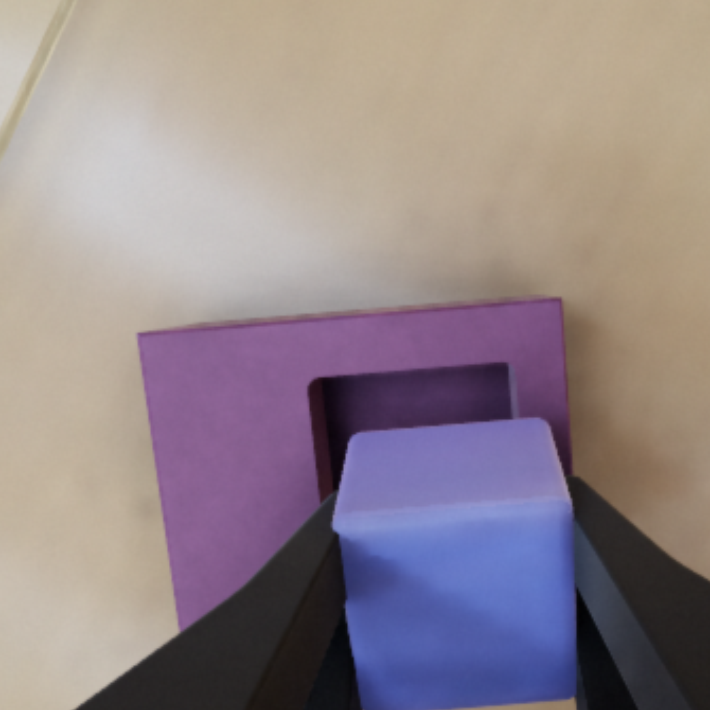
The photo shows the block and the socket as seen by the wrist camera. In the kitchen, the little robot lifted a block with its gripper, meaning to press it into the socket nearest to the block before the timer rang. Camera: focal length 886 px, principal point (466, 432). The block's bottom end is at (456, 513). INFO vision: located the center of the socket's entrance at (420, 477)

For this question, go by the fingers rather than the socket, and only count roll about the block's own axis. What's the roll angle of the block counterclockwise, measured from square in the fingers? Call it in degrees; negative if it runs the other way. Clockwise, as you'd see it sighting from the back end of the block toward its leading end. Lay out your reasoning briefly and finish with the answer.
Across its leading end, its midline runs from (361, 521) to (551, 505)
Square in the fingers, that would run from (361, 518) to (551, 507)
So it's rolled about 1° counterclockwise
Answer: 1

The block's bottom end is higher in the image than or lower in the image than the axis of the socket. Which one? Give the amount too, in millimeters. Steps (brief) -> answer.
Leading end at (456, 513), socket at (420, 477)
Gap along the axis ≈ 6.1 mm
Pushed straight in, it lands at (455, 503)
Its miss has a component of 26.3 px down in the image
Scale that way ≈ 6.26 px/mm
Offset = 26.3 / 6.26 = 4.2 mm
Answer: lower, 4.2 mm

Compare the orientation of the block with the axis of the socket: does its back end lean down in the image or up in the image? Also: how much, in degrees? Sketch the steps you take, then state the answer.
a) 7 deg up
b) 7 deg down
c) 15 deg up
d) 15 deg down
Leading end at (456, 513)
20 mm back along its center line: (460, 589)
If it were straight, that would be at (459, 553)
The difference has a component of 38.0 px down in the image
At about 7.49 px/mm, that's 38.0 / 7.49 = 5.1 mm
Its back end leans asin(5.1 / 20) = 15° that way, so its leading end points up in the image
Answer: d

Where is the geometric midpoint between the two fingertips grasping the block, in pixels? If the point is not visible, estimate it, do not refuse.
(458, 517)

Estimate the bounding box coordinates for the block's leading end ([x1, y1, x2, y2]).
[348, 413, 554, 604]

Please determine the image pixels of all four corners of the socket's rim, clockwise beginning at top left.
(306, 378), (514, 360), (530, 571), (329, 589)

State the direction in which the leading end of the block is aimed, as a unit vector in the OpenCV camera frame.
[-0.03, -0.41, 0.91]

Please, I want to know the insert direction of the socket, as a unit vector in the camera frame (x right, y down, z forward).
[-0.03, -0.17, 0.99]
